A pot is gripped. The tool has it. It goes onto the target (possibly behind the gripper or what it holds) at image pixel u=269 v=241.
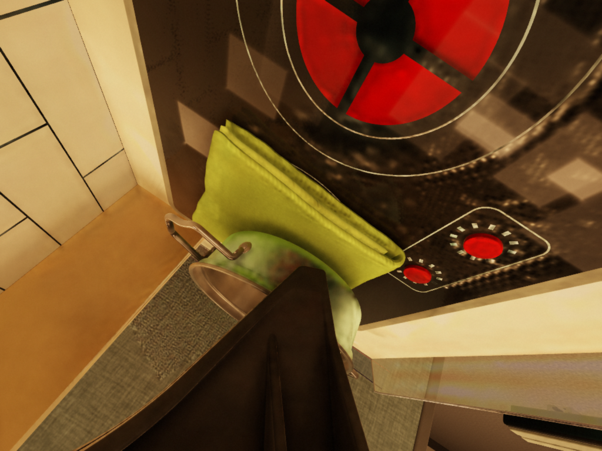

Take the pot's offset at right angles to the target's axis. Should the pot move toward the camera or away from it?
toward
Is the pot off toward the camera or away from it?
away
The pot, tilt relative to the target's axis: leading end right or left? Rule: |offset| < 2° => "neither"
neither
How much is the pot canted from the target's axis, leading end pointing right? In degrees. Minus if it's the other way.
0
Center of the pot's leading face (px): (292, 278)
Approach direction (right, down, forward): [0.47, -0.71, 0.53]
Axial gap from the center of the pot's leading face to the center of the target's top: 8.1 mm
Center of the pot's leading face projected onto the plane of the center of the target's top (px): (299, 267)
